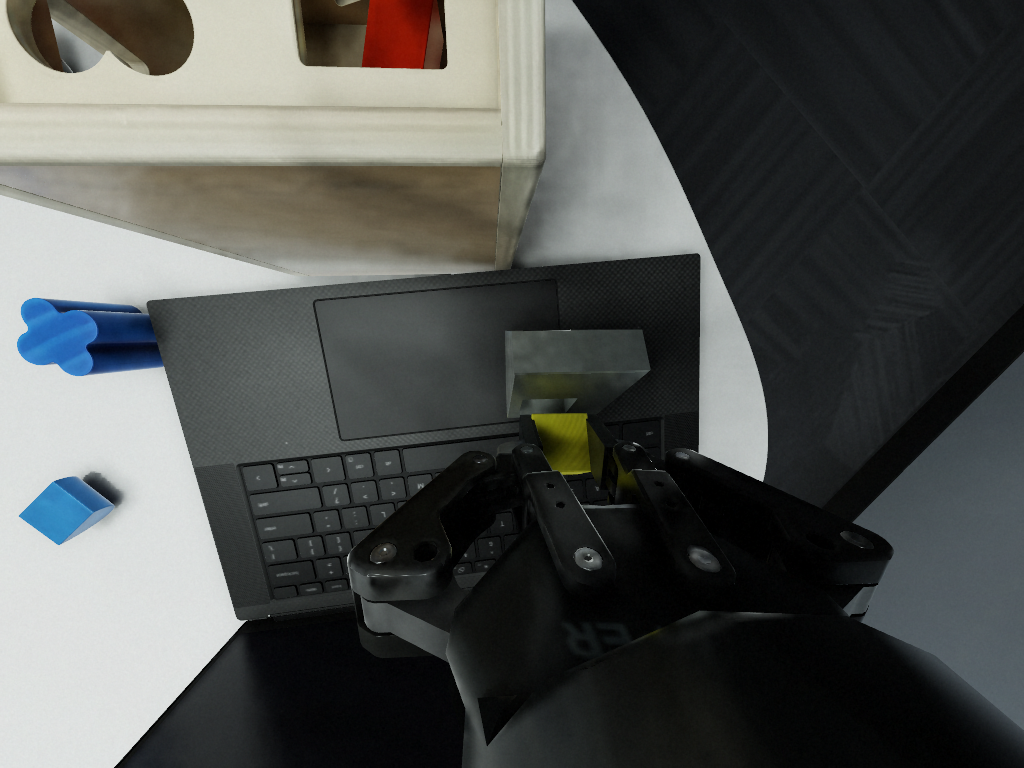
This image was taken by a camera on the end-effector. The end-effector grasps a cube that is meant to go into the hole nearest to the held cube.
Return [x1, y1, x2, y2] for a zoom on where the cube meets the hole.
[480, 340, 620, 480]
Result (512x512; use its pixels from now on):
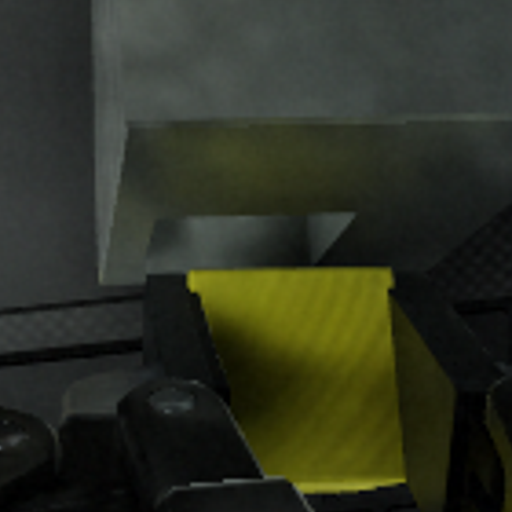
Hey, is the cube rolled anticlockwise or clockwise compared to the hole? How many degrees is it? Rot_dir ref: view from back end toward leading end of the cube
anticlockwise, 1°
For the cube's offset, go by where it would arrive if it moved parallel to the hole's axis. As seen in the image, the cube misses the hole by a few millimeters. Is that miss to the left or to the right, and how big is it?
To the right, 4 mm
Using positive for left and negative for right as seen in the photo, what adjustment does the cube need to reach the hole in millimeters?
+4 mm
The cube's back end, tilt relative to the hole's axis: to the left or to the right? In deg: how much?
left, 2°
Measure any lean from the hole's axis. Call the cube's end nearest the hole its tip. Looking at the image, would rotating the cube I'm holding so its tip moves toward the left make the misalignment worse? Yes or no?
No
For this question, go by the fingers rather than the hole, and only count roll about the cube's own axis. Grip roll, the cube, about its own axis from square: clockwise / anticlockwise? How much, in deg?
0°
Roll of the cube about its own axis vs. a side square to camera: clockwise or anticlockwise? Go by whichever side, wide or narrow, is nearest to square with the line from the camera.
clockwise
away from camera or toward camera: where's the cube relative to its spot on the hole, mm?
toward camera, 5 mm
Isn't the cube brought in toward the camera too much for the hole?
Yes
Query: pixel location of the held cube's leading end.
(272, 289)
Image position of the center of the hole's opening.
(240, 245)
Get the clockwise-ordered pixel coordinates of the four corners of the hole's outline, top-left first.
(155, 218), (358, 212), (312, 267), (139, 272)
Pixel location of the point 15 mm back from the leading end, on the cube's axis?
(278, 389)
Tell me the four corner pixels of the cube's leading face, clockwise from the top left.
(187, 267), (394, 266), (343, 308), (168, 310)
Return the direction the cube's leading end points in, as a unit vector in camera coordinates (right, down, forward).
[-0.02, -0.95, 0.31]
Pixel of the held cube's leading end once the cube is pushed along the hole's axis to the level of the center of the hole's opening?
(267, 234)
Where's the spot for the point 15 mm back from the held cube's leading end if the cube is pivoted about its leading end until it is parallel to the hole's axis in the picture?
(281, 388)
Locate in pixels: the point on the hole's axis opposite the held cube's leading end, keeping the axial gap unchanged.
(245, 299)
